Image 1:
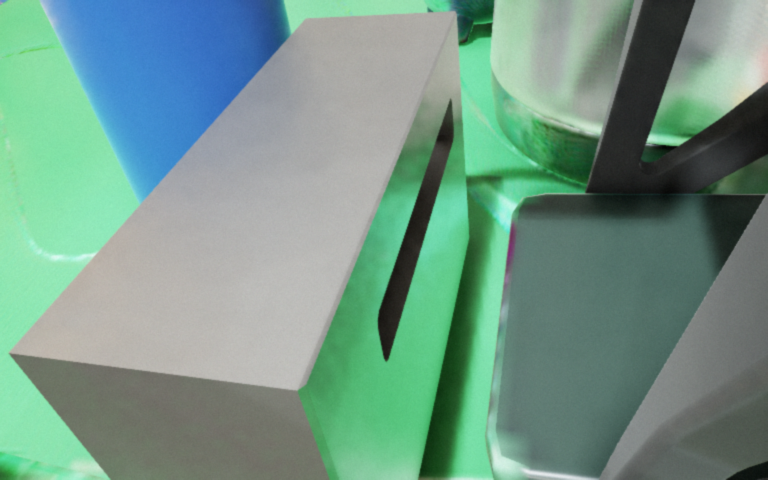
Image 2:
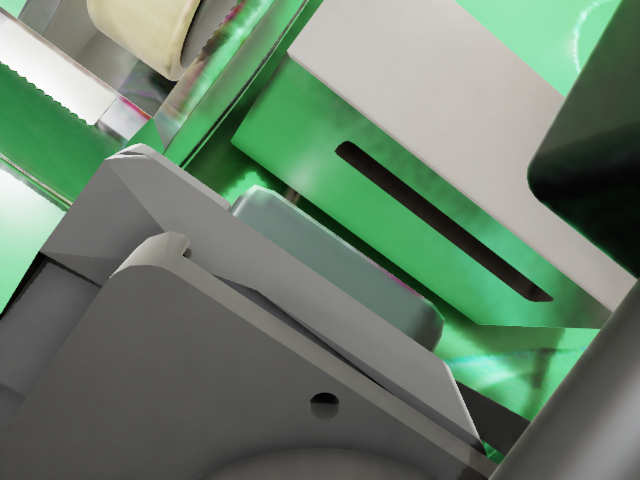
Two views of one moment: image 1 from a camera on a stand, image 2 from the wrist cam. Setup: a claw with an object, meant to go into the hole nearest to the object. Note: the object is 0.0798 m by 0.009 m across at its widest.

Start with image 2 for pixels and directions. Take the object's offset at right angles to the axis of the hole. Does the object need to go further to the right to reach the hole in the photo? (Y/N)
Y

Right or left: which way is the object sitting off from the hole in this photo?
left

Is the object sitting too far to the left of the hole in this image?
Yes

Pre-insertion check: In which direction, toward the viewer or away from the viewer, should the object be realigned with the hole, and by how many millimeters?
Toward the viewer, 9 mm

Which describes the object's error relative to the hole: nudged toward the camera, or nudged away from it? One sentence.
It's nudged away from the camera.

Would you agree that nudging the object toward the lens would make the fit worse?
No

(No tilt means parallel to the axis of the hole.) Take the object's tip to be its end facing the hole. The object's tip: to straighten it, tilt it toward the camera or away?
Toward, by 2°.

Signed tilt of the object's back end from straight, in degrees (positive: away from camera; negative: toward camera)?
-2°
